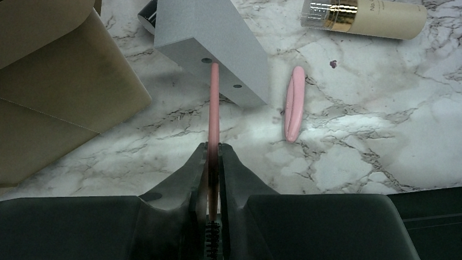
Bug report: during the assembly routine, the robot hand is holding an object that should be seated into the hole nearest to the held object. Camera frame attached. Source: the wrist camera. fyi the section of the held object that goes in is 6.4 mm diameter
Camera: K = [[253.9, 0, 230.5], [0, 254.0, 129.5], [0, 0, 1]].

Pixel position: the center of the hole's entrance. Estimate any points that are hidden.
(206, 60)
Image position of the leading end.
(214, 64)
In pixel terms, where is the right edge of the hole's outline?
(212, 61)
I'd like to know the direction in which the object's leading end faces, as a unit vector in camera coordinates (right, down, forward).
[0.00, -0.97, 0.22]
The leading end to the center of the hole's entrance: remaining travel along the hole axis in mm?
1.1 mm
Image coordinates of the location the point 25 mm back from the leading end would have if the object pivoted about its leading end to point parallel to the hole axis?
(213, 101)
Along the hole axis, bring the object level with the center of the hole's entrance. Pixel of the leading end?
(214, 62)
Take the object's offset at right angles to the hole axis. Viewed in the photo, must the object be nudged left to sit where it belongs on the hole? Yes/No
Yes
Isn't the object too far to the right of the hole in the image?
Yes
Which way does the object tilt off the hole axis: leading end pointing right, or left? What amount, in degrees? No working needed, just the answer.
1° left
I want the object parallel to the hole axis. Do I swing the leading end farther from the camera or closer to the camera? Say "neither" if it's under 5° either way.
neither
